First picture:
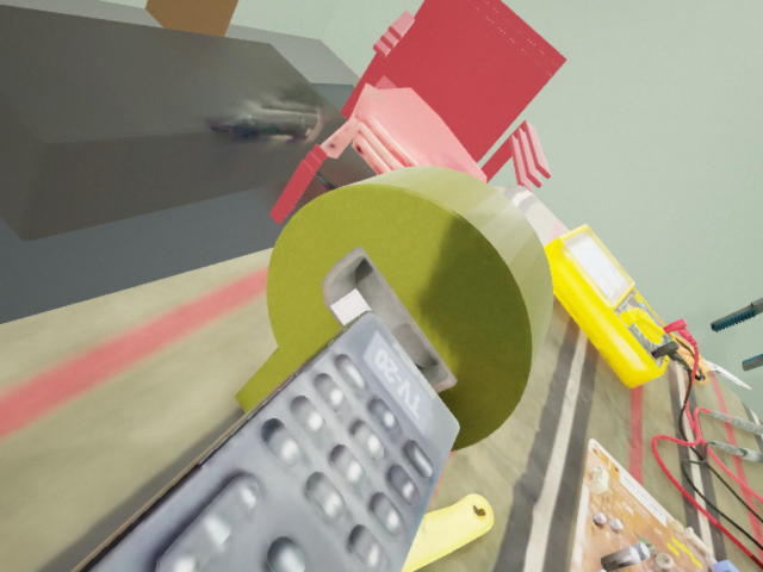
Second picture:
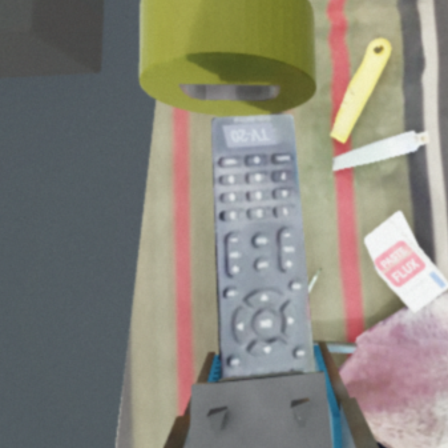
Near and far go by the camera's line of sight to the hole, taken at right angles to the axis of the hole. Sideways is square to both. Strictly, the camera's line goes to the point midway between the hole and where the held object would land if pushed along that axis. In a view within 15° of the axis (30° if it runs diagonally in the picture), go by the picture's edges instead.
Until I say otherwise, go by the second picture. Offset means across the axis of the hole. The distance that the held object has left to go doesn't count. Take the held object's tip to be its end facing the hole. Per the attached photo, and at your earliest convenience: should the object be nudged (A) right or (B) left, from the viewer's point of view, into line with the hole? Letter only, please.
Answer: B
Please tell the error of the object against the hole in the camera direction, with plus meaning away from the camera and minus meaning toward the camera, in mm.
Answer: -7.3 mm
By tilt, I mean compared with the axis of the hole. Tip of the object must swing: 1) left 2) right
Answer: 2
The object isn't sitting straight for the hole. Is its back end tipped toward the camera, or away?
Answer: Toward
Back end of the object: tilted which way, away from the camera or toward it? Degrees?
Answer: Toward the camera, 3°
